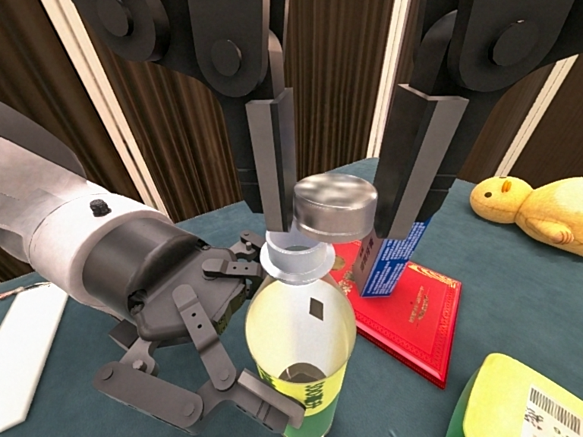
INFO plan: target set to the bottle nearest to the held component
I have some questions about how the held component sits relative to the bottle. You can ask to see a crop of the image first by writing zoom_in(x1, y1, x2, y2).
zoom_in(260, 120, 480, 340)
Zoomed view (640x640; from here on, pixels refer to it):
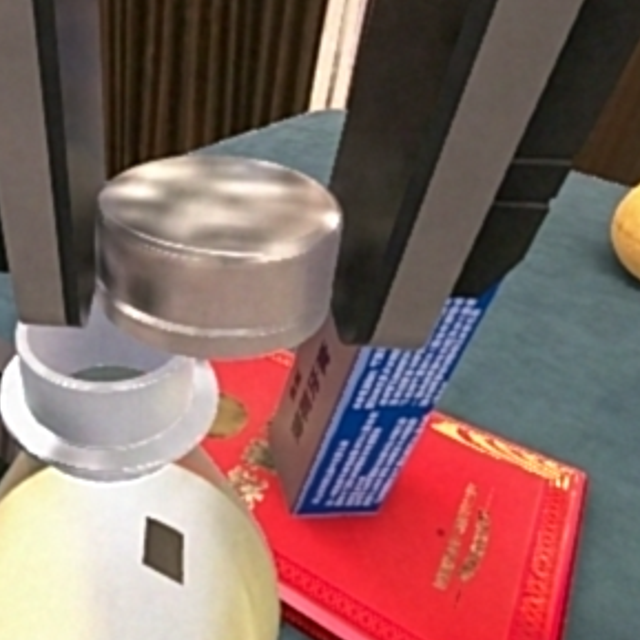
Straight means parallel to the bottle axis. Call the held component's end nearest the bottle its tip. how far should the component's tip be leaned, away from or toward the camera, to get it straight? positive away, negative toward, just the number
+2°
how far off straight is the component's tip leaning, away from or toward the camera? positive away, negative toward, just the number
-2°
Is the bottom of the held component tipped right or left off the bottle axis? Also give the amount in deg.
0°
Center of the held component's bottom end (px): (208, 288)
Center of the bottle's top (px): (105, 326)
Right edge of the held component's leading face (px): (326, 291)
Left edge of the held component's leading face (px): (94, 284)
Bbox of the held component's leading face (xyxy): [94, 234, 328, 361]
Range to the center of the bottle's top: 8.3 cm
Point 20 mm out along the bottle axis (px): (101, 194)
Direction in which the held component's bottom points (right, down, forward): [0.03, 0.84, 0.54]
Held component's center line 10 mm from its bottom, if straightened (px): (214, 216)
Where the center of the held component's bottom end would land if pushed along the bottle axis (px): (203, 342)
